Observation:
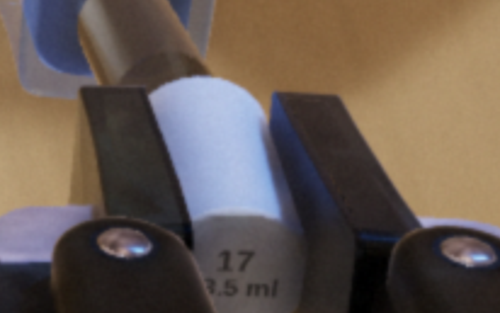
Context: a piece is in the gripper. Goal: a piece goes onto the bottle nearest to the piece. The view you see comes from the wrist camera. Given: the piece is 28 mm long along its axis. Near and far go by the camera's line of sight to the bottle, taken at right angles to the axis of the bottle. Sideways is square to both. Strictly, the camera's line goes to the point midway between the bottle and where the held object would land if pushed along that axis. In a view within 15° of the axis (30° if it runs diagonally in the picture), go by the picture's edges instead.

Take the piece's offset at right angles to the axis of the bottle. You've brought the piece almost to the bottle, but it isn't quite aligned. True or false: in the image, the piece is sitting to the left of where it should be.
False
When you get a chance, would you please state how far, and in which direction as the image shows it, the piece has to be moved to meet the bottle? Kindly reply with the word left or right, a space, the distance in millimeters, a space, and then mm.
left 1 mm
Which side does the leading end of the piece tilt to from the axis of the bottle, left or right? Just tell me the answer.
Right
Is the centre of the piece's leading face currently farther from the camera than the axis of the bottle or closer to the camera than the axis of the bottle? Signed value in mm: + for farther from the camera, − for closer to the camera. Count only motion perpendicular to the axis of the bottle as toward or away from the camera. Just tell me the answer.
4
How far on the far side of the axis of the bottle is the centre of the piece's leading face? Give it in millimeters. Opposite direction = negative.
4
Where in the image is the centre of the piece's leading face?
(196, 139)
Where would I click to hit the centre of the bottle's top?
(165, 101)
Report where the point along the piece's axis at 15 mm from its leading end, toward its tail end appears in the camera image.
(215, 209)
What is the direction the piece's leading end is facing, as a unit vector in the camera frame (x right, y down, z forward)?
[0.00, -0.45, 0.89]
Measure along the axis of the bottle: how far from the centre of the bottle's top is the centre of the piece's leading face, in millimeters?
5 mm
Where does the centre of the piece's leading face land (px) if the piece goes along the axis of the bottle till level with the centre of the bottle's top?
(186, 122)
